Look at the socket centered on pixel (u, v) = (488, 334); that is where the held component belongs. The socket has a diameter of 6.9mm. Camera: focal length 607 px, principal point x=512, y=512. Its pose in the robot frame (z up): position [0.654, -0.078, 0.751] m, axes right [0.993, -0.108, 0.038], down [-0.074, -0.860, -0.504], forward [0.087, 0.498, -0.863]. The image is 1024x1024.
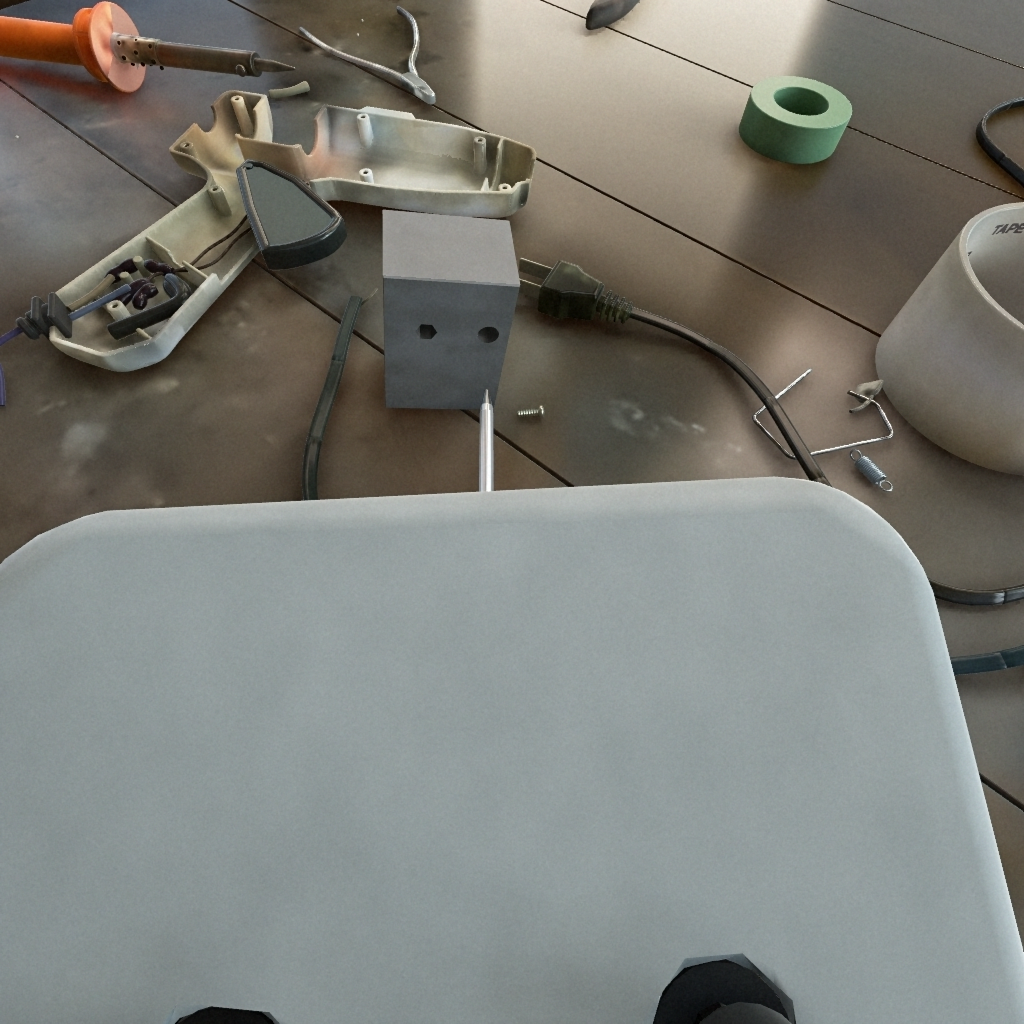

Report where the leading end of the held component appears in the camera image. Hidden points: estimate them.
x=486, y=390
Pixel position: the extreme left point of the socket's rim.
x=477, y=336
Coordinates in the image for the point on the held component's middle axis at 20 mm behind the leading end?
x=486, y=440
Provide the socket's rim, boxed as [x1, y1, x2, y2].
[477, 326, 498, 342]
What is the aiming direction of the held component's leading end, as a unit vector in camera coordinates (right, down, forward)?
[-0.02, -0.87, 0.49]
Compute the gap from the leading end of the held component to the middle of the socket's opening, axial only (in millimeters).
15
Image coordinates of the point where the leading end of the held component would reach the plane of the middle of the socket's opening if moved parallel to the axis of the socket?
x=482, y=357
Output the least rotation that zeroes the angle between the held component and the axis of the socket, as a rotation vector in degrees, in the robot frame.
[-1, 0, 5]
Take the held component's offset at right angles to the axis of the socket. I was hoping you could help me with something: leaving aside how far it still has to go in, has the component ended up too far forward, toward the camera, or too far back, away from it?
back
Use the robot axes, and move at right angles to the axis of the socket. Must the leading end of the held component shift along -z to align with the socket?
No
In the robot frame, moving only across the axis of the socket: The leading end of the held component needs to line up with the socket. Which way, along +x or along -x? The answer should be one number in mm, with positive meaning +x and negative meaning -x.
+2
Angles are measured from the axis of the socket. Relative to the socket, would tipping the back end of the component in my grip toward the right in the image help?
Yes
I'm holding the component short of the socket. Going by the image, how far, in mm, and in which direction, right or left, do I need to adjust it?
3 mm, right
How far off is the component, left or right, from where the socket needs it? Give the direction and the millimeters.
3 mm left
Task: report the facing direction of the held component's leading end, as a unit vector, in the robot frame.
[0.09, 1.00, 0.02]
